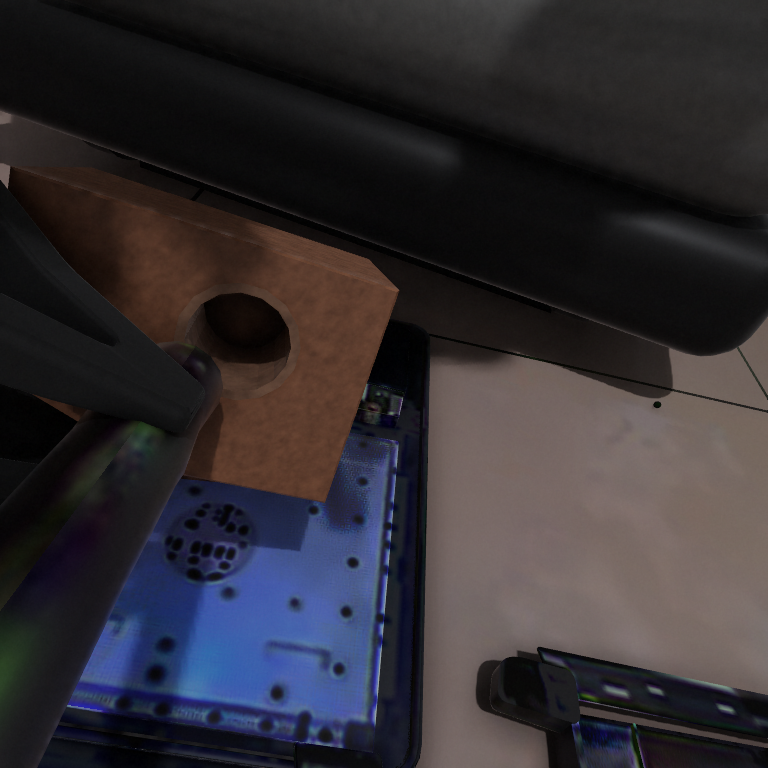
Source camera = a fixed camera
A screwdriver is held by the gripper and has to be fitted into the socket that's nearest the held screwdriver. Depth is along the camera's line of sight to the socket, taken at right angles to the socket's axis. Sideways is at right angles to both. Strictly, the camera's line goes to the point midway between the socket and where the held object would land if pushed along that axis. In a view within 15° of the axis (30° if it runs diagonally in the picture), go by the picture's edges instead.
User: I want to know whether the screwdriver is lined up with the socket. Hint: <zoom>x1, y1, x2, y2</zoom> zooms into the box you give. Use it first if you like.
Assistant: <zoom>0, 160, 450, 610</zoom>
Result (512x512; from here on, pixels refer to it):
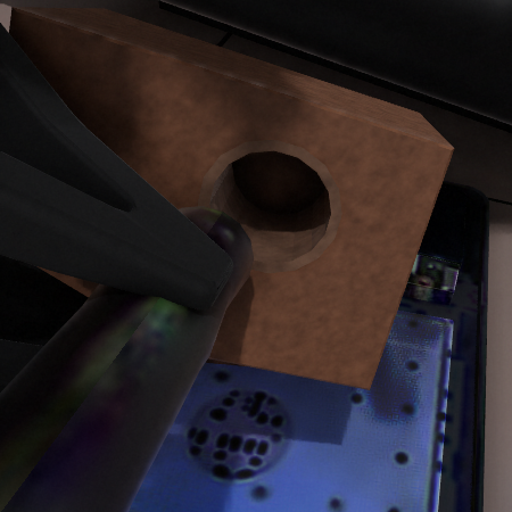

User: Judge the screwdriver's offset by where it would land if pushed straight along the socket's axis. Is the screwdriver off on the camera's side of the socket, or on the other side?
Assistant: the other side

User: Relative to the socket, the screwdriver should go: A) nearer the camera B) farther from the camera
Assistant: A

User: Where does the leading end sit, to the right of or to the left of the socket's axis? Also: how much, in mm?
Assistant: Left, 8.9 mm

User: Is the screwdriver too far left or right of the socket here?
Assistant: left

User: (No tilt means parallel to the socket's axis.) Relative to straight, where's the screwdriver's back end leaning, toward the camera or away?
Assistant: It's leaning toward the camera.

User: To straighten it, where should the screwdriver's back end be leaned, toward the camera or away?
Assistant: It should be leaned away from the camera.

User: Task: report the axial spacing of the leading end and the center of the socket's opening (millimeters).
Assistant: 8.2 mm

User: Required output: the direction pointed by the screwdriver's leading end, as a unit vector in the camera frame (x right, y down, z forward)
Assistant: [-0.14, -0.31, 0.94]

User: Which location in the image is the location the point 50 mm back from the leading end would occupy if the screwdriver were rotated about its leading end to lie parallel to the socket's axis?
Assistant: (126, 409)

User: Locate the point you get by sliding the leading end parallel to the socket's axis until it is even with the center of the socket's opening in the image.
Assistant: (210, 237)

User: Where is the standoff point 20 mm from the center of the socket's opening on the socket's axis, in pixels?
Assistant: (263, 243)

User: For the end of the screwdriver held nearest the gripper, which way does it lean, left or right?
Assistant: left

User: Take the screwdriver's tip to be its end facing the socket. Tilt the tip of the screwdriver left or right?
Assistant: Left

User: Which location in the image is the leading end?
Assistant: (203, 252)

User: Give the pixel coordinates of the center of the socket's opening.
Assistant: (271, 209)
